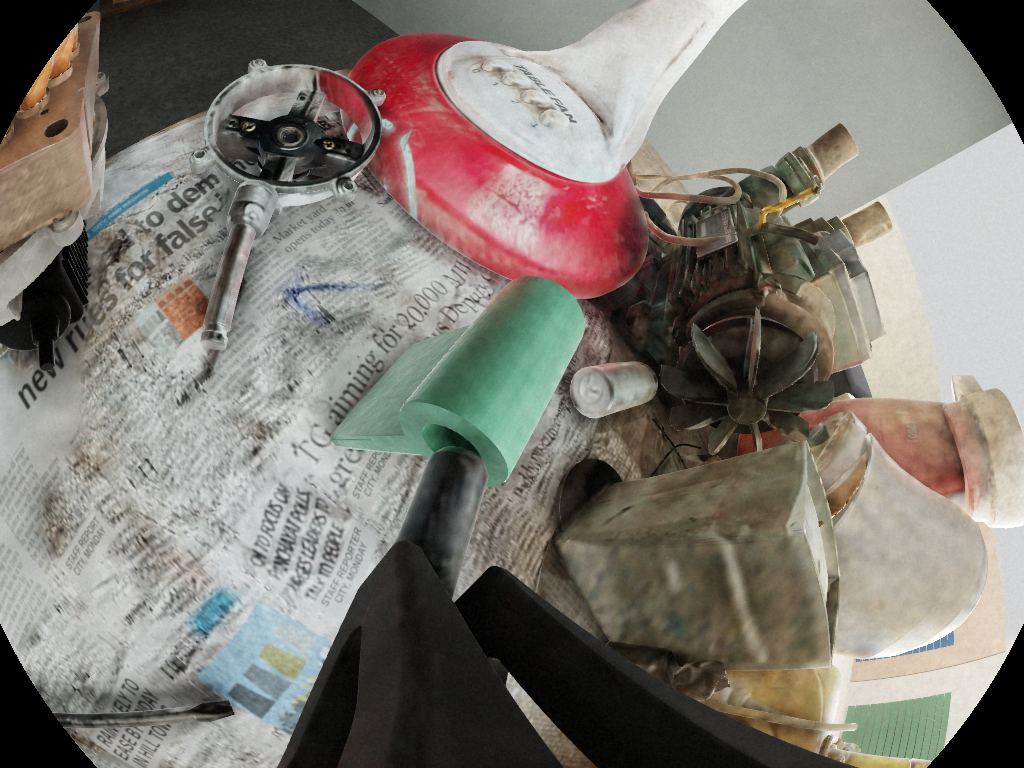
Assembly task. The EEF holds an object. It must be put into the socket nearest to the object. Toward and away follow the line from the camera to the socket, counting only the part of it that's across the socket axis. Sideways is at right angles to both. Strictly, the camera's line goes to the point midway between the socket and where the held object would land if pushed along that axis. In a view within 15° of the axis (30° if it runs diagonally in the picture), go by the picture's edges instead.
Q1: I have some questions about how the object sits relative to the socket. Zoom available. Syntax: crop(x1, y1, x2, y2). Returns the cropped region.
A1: crop(330, 370, 570, 610)
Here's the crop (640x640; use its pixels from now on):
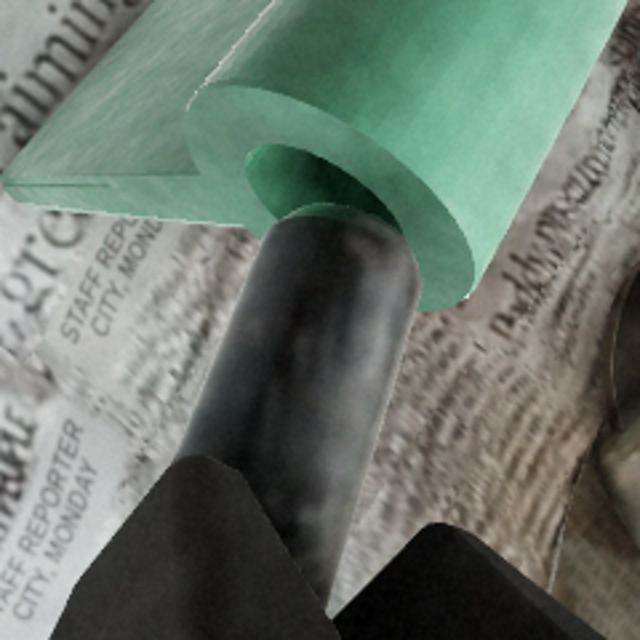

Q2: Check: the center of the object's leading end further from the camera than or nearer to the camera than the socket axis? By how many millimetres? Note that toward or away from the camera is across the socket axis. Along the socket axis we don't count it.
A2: 5 mm nearer

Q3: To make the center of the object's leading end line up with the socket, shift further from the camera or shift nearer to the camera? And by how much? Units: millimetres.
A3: 5 mm further

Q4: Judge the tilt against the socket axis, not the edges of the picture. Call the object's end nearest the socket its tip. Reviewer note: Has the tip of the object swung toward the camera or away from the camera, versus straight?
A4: The tip has swung 8° away from the camera.

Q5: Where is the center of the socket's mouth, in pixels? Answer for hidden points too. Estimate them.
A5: (322, 208)

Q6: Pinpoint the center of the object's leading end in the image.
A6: (349, 242)

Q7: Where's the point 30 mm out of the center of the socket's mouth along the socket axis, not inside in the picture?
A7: (121, 511)

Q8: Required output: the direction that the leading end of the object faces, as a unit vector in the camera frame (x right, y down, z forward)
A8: [0.21, -0.68, 0.71]

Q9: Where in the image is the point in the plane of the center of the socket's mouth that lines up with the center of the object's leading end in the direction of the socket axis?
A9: (371, 208)
